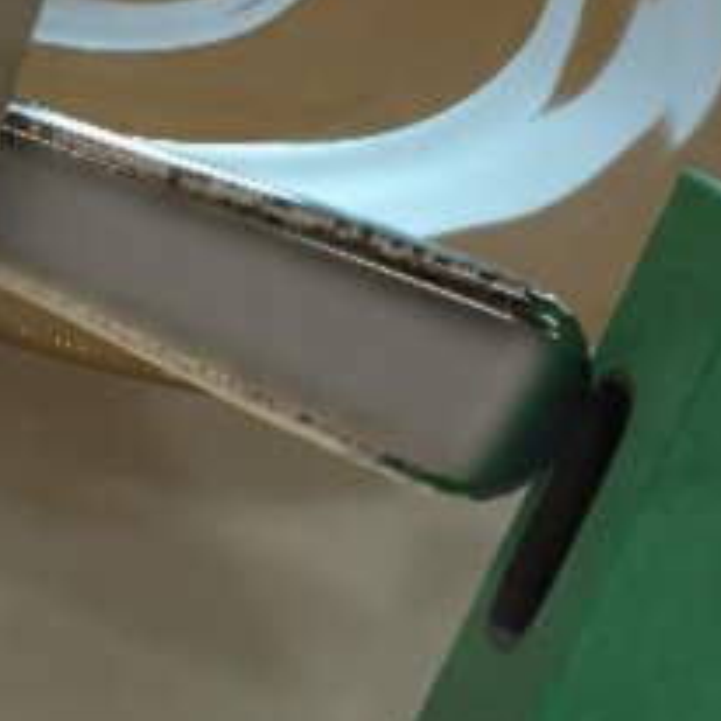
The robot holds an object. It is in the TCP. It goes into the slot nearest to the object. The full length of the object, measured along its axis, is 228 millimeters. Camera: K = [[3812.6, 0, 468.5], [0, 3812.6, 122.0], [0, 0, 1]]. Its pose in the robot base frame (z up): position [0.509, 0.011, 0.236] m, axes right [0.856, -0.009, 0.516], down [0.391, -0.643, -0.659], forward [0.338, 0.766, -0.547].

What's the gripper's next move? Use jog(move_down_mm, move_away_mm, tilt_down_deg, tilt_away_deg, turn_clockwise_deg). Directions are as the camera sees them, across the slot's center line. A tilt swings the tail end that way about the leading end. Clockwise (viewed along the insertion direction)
jog(6.6, -3.1, 0, 0, 0)
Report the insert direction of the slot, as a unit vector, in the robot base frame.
[1.00, 0.00, 0.00]
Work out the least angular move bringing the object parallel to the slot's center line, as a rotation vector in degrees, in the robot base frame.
[0, 0, 0]
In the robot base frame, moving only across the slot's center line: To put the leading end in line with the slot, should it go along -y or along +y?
-y
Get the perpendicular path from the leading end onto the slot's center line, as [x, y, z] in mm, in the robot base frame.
[0.0, -6.6, -3.0]
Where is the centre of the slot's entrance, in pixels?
(561, 511)
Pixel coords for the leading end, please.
(569, 426)
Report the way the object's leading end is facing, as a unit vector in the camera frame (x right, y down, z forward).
[0.86, 0.39, 0.33]
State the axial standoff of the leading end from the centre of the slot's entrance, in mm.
1
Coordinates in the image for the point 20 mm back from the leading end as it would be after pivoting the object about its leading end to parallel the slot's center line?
(355, 334)
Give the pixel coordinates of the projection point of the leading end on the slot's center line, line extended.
(551, 507)
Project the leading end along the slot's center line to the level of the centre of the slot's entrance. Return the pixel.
(578, 430)
